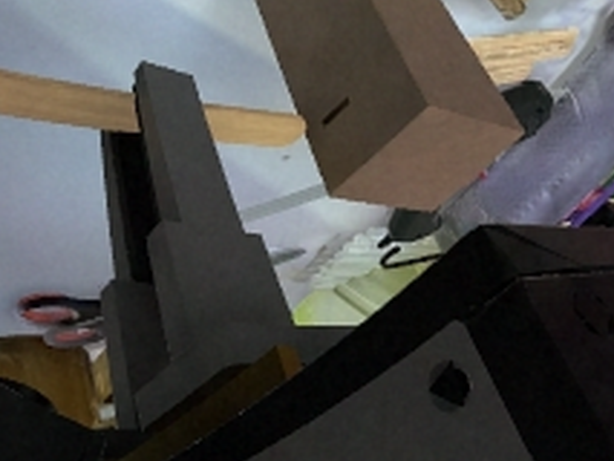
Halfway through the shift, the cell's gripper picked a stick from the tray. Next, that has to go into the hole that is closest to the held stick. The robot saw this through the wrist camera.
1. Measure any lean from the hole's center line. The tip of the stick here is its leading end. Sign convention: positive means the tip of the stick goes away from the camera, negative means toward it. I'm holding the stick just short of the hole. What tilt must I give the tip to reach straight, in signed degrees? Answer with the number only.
-3
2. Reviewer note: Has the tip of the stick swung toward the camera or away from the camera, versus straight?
The tip has swung 3° away from the camera.
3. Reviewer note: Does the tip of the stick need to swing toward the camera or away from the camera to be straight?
The tip needs to swing 3° toward the camera.
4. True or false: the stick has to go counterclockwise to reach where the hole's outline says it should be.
False.
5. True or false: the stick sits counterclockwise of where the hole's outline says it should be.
True.
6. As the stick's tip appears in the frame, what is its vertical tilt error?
Tip tilted up
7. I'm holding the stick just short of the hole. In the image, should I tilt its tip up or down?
Down
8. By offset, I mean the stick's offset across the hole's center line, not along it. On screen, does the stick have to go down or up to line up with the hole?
Up
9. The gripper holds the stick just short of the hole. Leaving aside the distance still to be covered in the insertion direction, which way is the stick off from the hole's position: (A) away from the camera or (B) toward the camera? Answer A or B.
A
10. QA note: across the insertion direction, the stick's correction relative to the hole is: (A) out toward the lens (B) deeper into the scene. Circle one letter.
A
